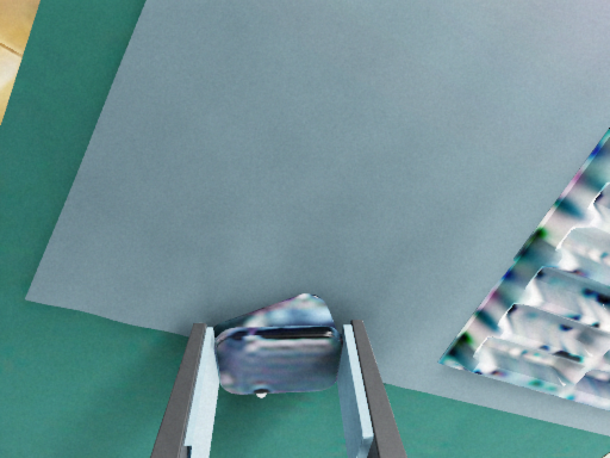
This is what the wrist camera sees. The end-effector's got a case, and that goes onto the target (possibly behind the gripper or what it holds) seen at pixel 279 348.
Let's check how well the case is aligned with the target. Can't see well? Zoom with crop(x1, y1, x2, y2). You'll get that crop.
crop(180, 220, 410, 450)
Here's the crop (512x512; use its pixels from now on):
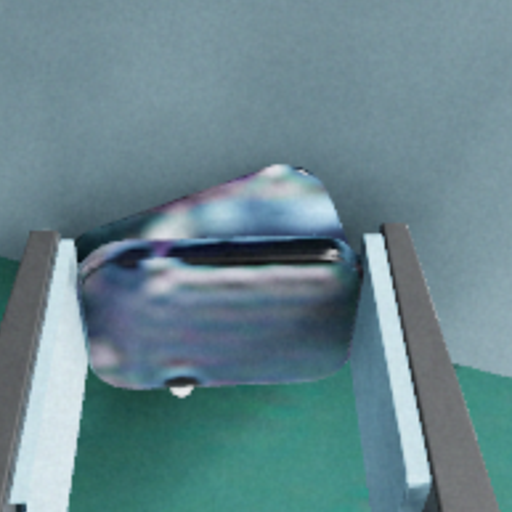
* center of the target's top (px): (220, 286)
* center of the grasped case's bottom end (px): (221, 304)
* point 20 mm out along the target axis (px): (223, 381)
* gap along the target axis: 4 mm
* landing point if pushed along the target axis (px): (220, 287)
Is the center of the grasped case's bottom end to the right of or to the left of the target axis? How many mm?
0 mm
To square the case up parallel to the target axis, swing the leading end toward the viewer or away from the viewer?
away
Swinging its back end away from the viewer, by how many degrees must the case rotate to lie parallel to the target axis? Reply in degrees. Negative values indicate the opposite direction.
-10
